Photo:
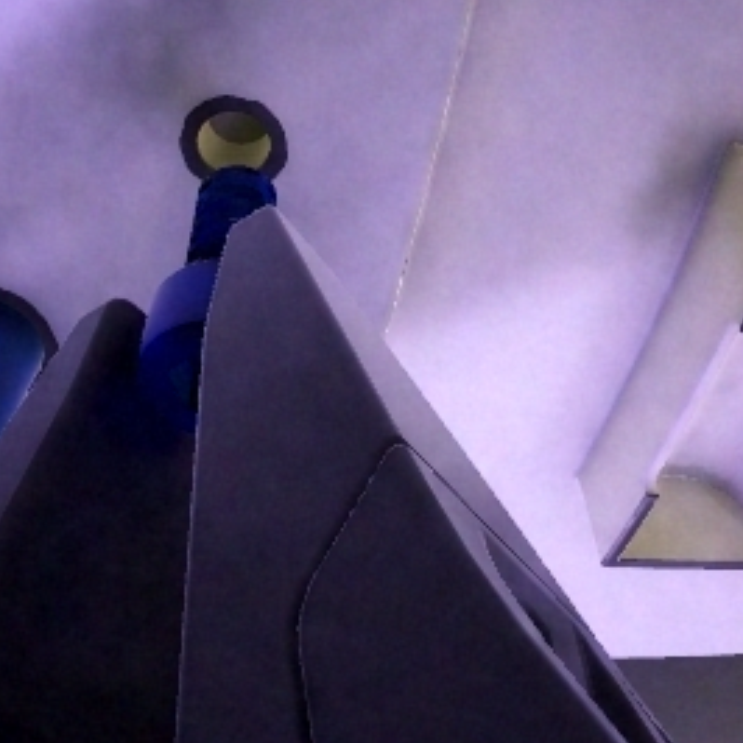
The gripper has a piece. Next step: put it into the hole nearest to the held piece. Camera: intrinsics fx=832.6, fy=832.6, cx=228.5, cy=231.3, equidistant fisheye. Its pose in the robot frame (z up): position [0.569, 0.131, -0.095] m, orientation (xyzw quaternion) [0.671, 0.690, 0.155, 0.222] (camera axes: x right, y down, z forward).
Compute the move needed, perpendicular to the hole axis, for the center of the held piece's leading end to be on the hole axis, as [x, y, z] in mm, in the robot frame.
[0.3, -1.7, 0.0]
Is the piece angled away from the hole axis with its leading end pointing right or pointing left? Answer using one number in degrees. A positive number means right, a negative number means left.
-2.5
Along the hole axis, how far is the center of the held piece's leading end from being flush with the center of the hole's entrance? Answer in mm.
13 mm
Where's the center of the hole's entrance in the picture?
(233, 145)
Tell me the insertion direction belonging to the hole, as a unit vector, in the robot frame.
[0.00, 0.00, -1.00]
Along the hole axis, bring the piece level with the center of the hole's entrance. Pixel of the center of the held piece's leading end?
(247, 143)
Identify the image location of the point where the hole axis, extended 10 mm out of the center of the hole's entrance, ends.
(224, 184)
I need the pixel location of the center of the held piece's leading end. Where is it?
(237, 197)
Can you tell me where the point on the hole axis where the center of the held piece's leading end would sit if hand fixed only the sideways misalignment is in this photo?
(221, 199)
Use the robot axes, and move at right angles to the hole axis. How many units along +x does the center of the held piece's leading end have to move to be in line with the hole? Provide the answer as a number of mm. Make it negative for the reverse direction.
0
